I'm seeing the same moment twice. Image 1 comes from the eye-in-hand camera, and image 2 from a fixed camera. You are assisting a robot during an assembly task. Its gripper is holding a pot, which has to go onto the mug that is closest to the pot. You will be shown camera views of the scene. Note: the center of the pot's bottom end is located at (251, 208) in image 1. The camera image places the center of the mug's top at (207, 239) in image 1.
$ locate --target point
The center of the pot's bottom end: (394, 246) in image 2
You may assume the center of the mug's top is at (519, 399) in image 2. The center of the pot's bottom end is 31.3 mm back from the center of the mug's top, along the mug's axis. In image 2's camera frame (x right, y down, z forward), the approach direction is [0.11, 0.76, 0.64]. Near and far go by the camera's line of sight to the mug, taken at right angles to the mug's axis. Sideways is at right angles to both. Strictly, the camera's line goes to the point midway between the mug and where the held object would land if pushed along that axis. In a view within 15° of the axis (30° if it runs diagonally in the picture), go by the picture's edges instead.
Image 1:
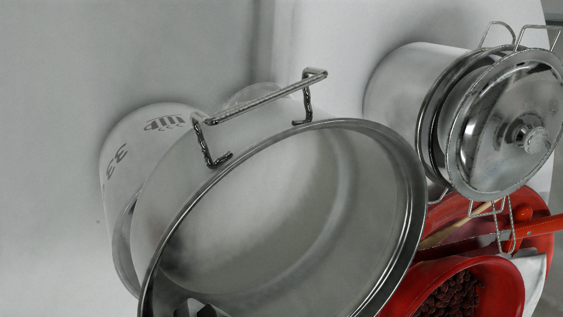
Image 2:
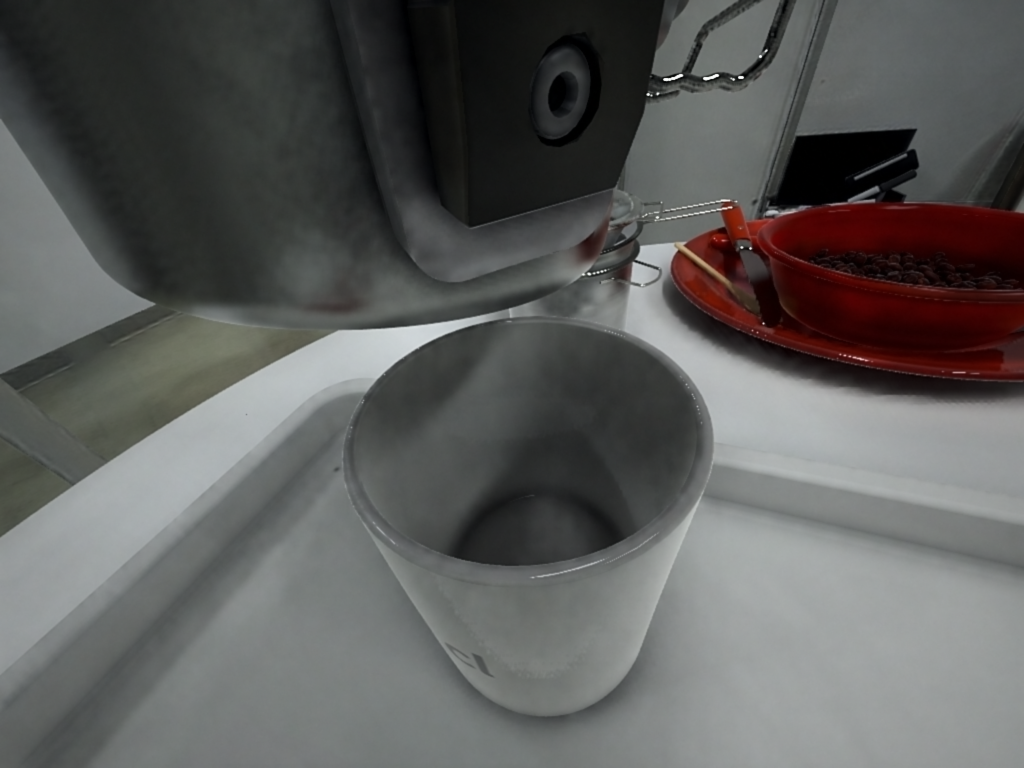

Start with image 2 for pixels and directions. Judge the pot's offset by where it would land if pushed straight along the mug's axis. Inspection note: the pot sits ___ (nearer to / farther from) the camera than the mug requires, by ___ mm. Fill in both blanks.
Farther from, 23.4 mm

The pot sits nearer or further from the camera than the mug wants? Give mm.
Further, 23.4 mm.

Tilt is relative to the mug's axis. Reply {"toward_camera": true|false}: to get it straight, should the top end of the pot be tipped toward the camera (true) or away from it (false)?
{"toward_camera": true}

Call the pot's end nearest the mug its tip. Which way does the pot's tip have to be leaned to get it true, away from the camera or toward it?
Away
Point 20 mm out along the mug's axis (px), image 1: (219, 263)
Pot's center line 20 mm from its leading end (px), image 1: (277, 239)
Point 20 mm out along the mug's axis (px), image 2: (510, 323)
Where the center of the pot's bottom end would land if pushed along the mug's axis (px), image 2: (429, 361)
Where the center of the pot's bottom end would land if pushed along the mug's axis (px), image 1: (227, 177)
